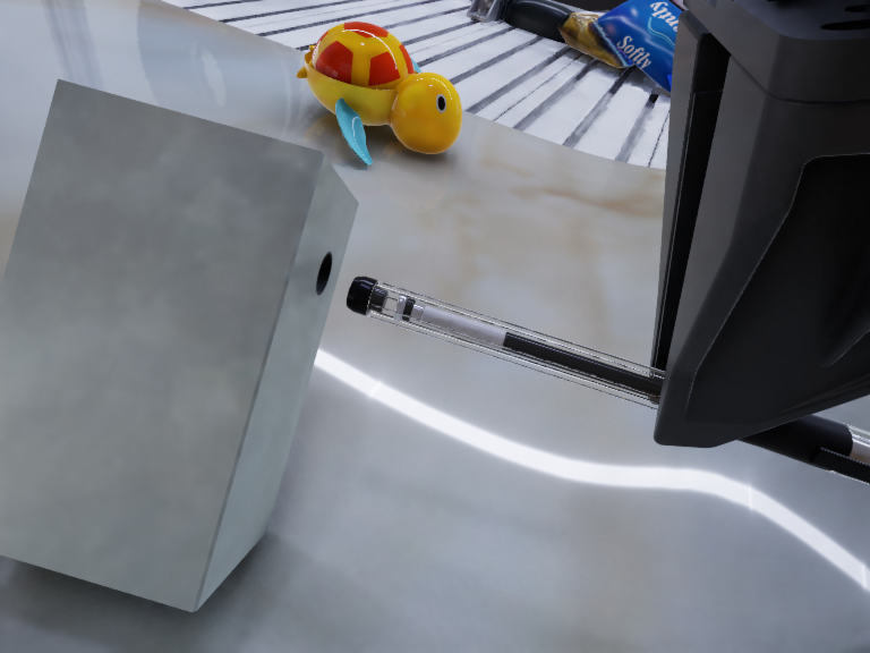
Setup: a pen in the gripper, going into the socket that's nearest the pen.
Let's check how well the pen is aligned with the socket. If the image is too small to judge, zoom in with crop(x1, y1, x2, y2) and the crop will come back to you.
crop(260, 190, 490, 420)
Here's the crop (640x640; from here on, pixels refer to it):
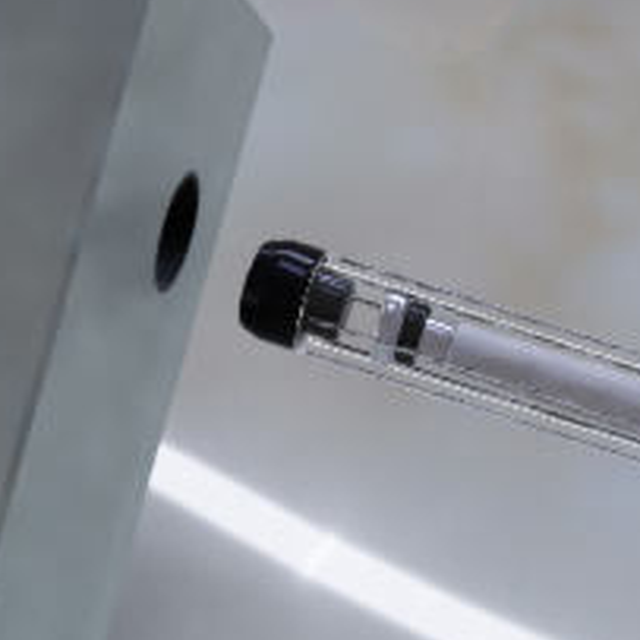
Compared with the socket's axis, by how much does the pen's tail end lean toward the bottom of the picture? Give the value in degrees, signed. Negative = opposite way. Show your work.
Leading end at [253, 282]
30 mm back along its center line: [604, 396]
If it were straight, that would be at [608, 383]
The difference has a component of 13.4 px toward the bottom of the picture
At about 12.42 px/mm, that's 13.4 / 12.42 = 1.1 mm
Its tail end leans asin(1.1 / 30) = 2° that way, so its leading end points toward the top of the picture
Answer: 2
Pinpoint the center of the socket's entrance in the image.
[177, 232]
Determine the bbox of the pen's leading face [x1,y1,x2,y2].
[234, 234, 271, 331]
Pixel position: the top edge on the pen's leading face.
[268, 234]
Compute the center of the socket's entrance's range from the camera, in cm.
12.0 cm
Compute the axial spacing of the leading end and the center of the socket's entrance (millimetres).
7.3 mm
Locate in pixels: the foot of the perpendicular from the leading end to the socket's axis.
[263, 256]
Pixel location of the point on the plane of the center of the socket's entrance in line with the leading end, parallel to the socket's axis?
[167, 258]
